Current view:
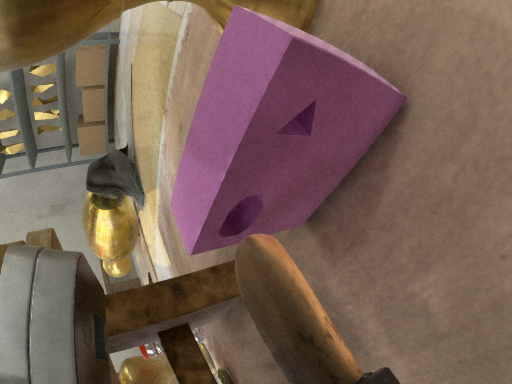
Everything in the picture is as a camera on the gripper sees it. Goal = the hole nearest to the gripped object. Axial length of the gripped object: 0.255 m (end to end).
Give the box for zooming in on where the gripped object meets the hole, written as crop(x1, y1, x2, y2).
crop(120, 94, 410, 384)
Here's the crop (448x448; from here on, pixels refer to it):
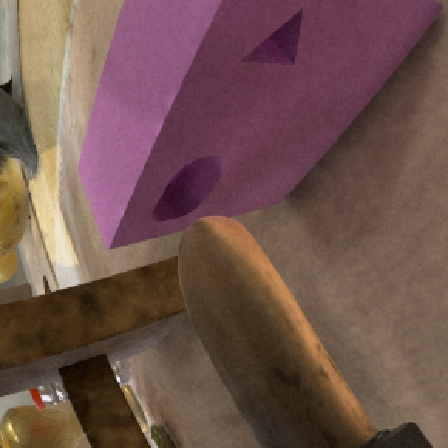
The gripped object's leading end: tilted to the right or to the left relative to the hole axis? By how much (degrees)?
Left, 1 degree
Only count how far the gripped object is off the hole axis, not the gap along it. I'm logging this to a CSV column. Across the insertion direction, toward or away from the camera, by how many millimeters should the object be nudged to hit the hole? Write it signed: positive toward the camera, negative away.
2.0
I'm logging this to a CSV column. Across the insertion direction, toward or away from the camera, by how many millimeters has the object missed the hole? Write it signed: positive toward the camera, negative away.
-2.0
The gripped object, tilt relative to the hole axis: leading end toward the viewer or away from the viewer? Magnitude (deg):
0 degrees
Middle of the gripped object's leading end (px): (195, 223)
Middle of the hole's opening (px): (189, 191)
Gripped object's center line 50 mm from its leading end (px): (283, 378)
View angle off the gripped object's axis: 70 degrees
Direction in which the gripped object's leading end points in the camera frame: [-0.46, -0.75, 0.47]
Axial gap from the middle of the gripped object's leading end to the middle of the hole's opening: 9.1 mm
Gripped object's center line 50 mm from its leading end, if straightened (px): (282, 379)
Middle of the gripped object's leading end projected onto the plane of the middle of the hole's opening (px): (182, 198)
